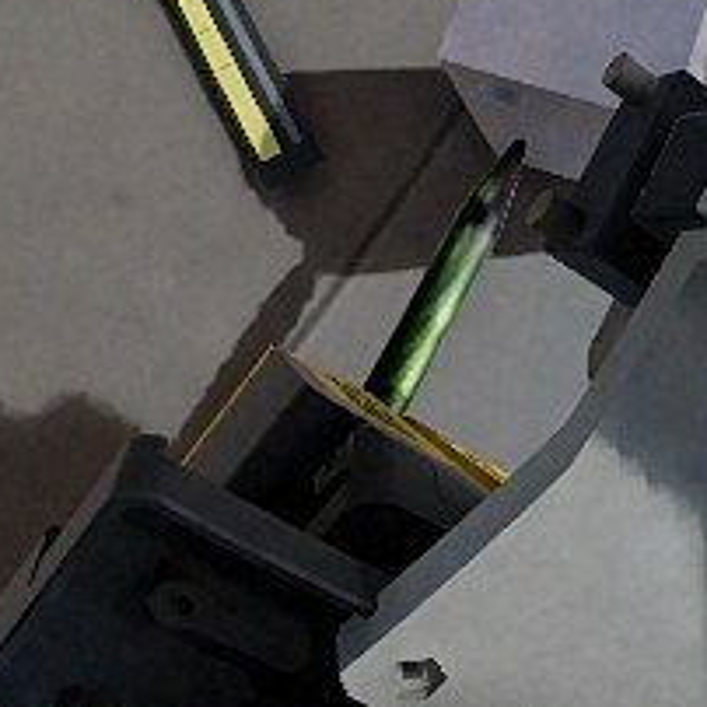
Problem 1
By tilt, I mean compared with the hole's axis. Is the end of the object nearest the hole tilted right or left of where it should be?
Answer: right
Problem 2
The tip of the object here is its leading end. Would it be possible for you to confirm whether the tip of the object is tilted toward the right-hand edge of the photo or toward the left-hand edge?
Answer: It is tilted toward the right-hand edge.
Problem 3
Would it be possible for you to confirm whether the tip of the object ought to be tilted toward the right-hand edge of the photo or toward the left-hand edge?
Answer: It ought to be tilted toward the left-hand edge.
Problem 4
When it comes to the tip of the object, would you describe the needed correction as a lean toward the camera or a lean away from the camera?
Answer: Toward
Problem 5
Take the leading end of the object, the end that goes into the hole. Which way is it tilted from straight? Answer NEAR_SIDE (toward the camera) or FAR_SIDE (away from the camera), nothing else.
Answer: FAR_SIDE
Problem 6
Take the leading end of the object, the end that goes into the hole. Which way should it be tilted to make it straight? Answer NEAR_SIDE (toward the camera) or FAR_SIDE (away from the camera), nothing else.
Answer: NEAR_SIDE
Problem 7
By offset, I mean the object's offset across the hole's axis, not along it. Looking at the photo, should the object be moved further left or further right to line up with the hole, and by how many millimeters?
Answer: Further left, 7.1 mm
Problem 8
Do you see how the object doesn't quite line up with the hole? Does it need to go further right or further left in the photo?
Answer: It needs to go further left.
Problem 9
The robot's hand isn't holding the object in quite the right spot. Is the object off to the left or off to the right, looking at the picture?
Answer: It's off to the right.
